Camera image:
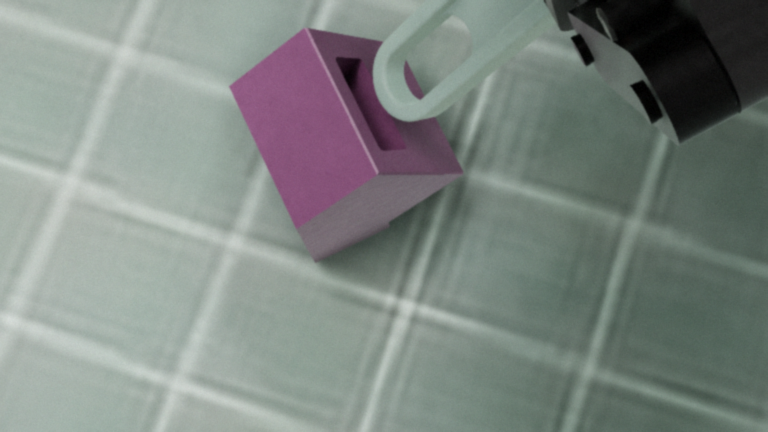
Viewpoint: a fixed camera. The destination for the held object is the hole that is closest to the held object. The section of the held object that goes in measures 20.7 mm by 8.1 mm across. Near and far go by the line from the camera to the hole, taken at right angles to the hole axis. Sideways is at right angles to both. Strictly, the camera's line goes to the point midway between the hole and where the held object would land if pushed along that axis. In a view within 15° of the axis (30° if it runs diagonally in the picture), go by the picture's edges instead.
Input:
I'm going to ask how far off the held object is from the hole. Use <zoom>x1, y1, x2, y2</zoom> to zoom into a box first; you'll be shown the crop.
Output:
<zoom>290, 0, 550, 260</zoom>
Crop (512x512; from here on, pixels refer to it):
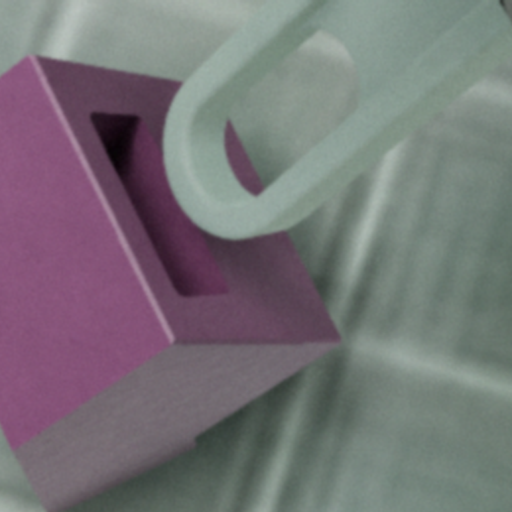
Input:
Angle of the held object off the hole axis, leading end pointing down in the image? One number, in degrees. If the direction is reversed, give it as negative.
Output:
4.7
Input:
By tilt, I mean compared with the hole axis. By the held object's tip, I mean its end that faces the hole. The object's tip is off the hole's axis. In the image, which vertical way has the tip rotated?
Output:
Down
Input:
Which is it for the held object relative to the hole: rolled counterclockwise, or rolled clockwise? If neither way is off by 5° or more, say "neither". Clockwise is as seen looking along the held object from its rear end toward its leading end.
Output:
neither
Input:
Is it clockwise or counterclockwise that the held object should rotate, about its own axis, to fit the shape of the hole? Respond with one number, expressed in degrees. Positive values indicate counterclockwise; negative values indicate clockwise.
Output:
0.6
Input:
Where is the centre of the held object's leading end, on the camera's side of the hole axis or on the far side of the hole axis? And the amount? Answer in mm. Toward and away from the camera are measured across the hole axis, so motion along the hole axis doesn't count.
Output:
far side, 3.6 mm
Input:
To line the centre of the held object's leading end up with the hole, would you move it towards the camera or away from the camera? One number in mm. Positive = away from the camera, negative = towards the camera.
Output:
-3.6
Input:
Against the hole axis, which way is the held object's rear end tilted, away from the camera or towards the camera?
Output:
towards
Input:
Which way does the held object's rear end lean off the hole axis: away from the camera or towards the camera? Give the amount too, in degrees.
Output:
towards, 11.2°
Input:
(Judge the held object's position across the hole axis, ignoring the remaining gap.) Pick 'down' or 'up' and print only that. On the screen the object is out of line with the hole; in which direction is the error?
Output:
down
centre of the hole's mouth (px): [159, 203]
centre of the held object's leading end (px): [191, 193]
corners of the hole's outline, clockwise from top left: [84, 108], [142, 117], [233, 297], [178, 296]
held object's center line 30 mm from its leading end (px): [362, 45]
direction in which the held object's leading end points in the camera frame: [-0.62, 0.48, 0.63]
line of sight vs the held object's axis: 54.8°
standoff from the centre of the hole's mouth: 2.4 mm
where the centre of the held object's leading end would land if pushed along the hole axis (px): [176, 204]
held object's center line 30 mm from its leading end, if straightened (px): [393, 50]
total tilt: 12.1°
